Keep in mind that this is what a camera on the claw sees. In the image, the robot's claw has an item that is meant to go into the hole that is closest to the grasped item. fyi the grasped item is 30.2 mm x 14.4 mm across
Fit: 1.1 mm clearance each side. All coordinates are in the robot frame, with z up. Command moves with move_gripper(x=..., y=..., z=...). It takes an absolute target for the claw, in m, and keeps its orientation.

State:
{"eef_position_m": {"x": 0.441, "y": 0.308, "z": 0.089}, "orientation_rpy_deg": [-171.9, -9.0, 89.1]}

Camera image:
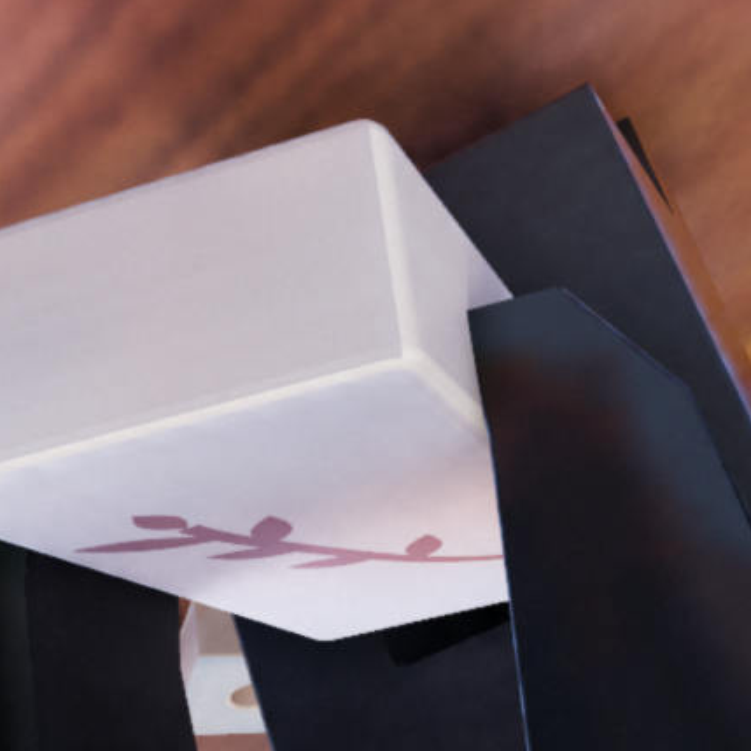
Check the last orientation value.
[-171.9, -9.0, 89.1]
